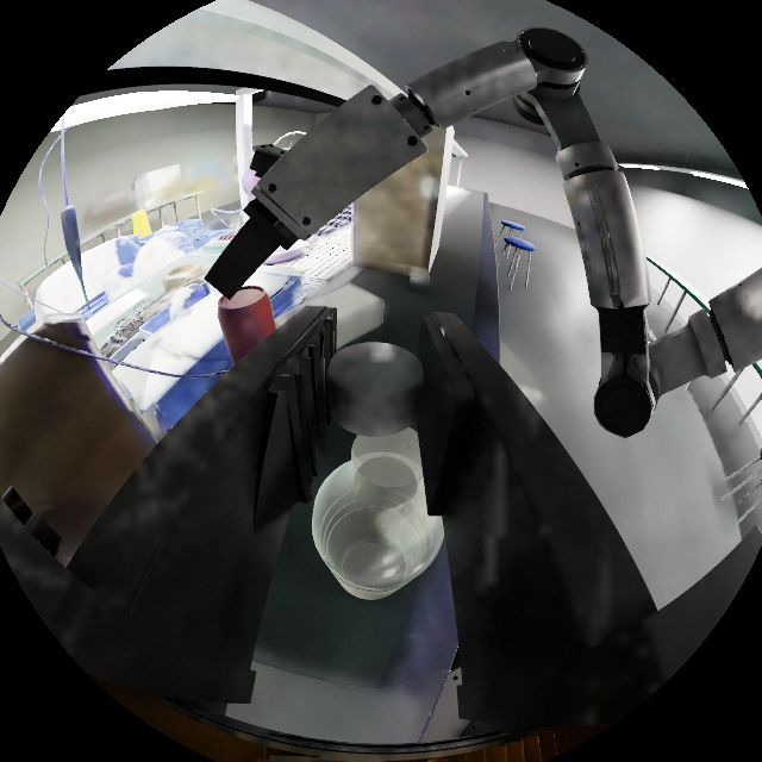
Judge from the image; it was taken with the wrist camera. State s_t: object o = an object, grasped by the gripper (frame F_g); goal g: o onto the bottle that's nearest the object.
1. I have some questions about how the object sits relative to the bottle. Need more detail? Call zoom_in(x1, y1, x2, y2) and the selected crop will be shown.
zoom_in(290, 310, 500, 520)
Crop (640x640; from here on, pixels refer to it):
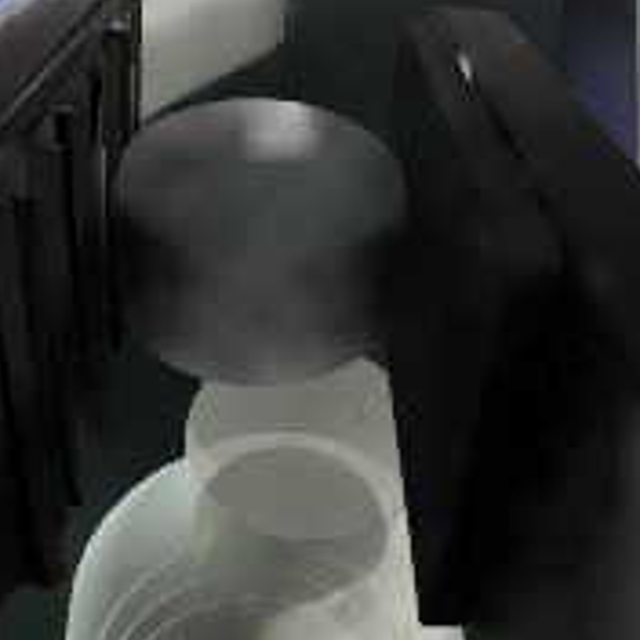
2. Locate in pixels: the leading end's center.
(254, 293)
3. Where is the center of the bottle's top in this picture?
(305, 433)
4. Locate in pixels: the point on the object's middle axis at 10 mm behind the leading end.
(258, 205)
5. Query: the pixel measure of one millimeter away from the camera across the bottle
9.1
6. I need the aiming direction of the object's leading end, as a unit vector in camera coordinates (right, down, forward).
[-0.05, 0.80, 0.60]
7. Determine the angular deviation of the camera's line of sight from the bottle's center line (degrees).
32
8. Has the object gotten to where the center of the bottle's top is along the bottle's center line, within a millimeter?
No
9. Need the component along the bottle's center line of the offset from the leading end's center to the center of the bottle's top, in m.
0.0086
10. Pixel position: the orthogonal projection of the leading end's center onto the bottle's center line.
(313, 381)
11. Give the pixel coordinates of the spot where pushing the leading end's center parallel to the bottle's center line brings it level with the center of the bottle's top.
(251, 350)
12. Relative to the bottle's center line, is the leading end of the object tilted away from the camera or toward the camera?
Toward
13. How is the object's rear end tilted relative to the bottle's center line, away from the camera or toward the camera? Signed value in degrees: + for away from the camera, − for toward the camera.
7
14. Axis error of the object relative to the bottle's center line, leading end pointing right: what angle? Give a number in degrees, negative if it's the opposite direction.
1
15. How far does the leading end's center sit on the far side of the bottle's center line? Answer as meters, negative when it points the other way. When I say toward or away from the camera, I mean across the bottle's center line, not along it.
0.0091
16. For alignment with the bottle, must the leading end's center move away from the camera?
No
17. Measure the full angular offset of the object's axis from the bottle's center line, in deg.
8
